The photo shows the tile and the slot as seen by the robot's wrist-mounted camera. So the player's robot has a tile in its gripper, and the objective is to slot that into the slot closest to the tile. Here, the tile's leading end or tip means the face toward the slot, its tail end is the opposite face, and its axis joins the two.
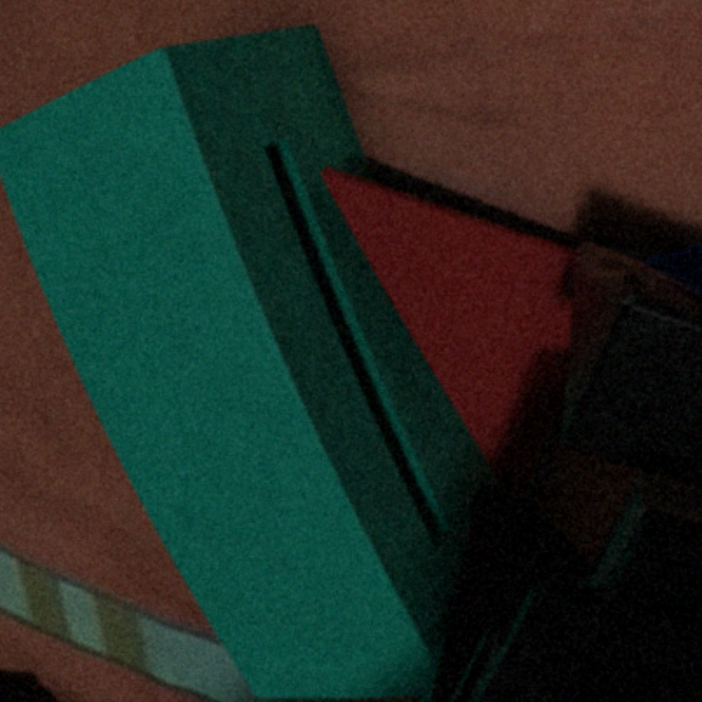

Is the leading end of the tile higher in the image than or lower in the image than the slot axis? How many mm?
1.9 mm lower
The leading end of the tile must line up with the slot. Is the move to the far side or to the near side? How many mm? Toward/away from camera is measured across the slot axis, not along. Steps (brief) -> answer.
Leading end at [422, 350], slot at [359, 355]
Gap along the axis ≈ 8.0 mm
Pushed straight in, it lands at [389, 357]
Its miss has a component of 28.2 px to the far side
Scale that way ≈ 2.41 px/mm
Offset = 28.2 / 2.41 = 11.7 mm
Final answer: 11.7 mm to the near side
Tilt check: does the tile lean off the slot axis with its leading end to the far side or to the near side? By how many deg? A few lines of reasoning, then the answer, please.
If it were straight, the tile would be seen about 64° from end-on
It's seen about 73° from end-on
Its tail end leans 73 - 64 = 9° to the far side, so its leading end points to the near side
Final answer: 9 degrees to the near side
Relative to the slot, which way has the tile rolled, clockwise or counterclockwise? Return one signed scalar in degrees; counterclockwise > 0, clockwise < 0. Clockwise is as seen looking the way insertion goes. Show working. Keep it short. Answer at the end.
Across its leading end, its midline runs from [322, 171] to [513, 497]
Matched to the slot, that would run from [329, 164] to [512, 513]
So it's rolled about 9° counterclockwise
Final answer: 9
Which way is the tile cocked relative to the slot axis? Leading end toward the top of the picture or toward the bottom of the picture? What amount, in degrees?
9 degrees down
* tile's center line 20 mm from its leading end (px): [510, 312]
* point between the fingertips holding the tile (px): [588, 396]
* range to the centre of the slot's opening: 17.8 cm
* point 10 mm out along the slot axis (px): [403, 344]
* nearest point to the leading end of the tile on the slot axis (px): [394, 347]
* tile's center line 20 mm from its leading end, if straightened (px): [511, 327]
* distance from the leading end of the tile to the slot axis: 11.9 mm
